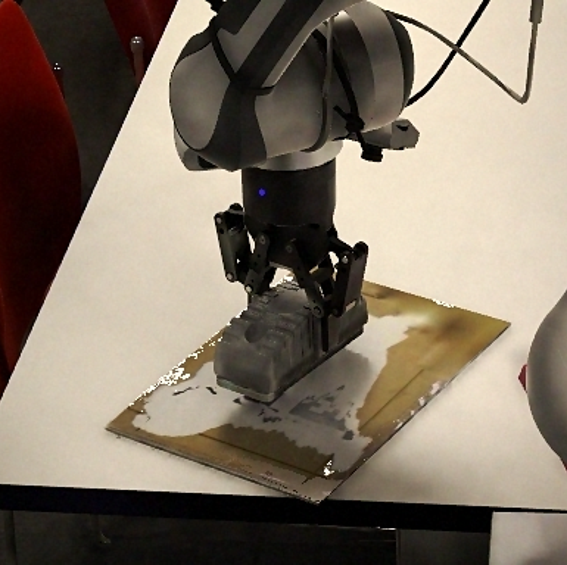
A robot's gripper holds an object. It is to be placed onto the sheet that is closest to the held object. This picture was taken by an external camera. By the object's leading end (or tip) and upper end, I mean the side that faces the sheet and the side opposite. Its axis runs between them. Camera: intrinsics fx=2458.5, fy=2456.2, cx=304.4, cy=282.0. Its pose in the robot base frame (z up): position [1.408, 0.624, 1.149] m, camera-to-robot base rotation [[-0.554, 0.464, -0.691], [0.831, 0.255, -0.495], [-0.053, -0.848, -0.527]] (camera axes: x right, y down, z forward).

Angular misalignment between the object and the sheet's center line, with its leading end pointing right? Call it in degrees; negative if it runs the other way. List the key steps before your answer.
Leading end at [291, 357]
50 mm back along its center line: [289, 304]
If it were straight, that would be at [287, 306]
The difference has a component of 2.0 px right
At about 1.23 px/mm, that's 2.0 / 1.23 = 1.6 mm
Its upper end leans asin(1.6 / 50) = 2° that way, so its leading end points left
Answer: -2
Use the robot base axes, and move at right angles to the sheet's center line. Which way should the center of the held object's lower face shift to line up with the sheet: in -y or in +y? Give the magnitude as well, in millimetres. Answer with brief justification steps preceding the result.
Move right ≈ 16.1 mm, along [-0.59, 0.81, 0.00]
Move away from the camera ≈ 3.7 mm, along [-0.81, -0.59, 0.00]
y: 16.1 × 0.81 + 3.7 × -0.59 = 10.9 mm
Answer: +y, 10.9 mm
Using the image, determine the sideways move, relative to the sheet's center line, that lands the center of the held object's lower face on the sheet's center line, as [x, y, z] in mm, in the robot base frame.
[-12.4, 10.9, 0.0]
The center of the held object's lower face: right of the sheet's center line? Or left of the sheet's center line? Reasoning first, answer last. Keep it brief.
Leading end at [291, 357], sheet at [311, 373]
Gap along the axis ≈ 19.5 mm
Pushed straight on, it lands at [292, 377]
Its miss has a component of 19.5 px left
Scale that way ≈ 1.21 px/mm
Offset = 19.5 / 1.21 = 16.1 mm
Answer: left
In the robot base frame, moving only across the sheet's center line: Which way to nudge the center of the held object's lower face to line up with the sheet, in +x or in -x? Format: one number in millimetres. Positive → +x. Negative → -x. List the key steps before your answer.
Move right ≈ 16.1 mm, along [-0.59, 0.81, 0.00]
Move away from the camera ≈ 3.7 mm, along [-0.81, -0.59, 0.00]
x: 16.1 × -0.59 + 3.7 × -0.81 = -12.5 mm
Answer: -12.5
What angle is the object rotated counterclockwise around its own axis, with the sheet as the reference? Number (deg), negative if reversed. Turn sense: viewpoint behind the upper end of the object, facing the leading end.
-1
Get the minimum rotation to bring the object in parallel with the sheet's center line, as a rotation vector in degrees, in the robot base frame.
[0, 4, 0]
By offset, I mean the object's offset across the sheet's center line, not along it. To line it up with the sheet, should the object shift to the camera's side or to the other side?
the other side
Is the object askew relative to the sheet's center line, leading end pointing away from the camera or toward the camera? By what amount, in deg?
toward, 3°
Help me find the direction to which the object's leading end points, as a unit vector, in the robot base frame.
[0.06, 0.01, -1.00]
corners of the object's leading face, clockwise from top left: [213, 384], [312, 313], [366, 331], [268, 404]
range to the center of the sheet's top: 203.6 cm
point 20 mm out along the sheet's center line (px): [310, 353]
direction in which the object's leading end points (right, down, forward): [0.02, 0.88, 0.48]
